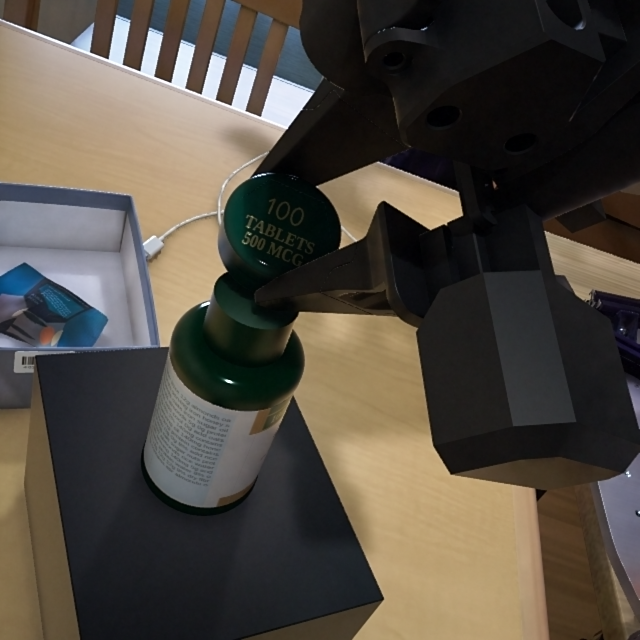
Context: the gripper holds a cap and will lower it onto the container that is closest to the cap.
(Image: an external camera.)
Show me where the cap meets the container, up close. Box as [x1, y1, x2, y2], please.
[130, 160, 340, 370]
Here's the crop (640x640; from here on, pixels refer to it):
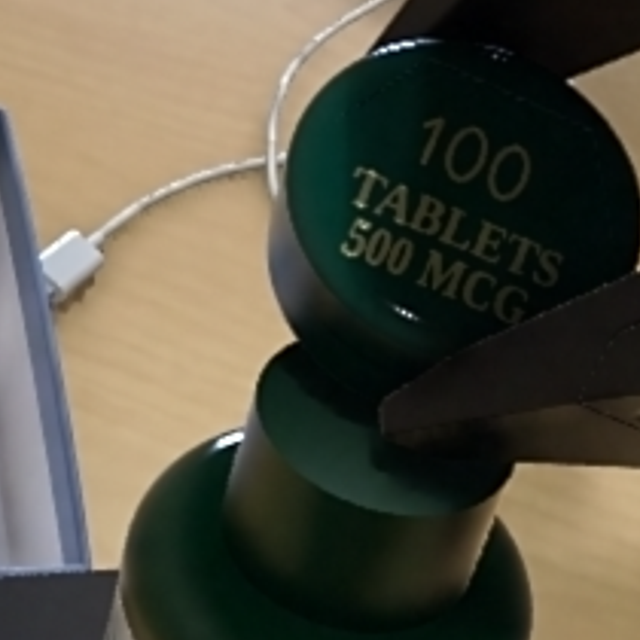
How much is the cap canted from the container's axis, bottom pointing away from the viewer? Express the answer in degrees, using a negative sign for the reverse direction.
23.3
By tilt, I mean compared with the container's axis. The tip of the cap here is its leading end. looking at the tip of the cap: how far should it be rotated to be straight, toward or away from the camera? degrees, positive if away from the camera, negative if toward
-23.3°
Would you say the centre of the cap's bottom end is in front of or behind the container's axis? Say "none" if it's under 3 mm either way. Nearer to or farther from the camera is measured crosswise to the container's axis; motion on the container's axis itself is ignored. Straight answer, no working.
behind
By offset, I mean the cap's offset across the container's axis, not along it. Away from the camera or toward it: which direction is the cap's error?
Away from the camera.
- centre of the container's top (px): [388, 419]
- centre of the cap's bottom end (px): [437, 266]
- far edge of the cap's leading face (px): [487, 133]
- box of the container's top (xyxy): [255, 330, 518, 516]
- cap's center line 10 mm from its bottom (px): [456, 223]
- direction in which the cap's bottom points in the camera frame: [-0.27, 0.39, 0.88]
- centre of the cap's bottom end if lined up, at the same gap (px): [420, 327]
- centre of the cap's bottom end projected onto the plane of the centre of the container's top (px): [406, 357]
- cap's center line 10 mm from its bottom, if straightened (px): [461, 197]
